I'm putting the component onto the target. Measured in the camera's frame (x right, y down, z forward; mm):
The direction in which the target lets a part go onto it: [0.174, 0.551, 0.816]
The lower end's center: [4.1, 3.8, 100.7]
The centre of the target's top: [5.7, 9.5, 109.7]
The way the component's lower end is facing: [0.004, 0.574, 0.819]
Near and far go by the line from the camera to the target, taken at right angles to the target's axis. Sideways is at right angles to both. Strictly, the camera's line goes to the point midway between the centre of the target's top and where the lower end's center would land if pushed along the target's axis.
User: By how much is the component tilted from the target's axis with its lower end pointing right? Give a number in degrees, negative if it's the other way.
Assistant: -10
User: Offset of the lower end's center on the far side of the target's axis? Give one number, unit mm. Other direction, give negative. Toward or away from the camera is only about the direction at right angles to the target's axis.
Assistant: -0.4
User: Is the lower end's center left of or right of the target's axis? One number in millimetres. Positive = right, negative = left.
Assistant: 0.2
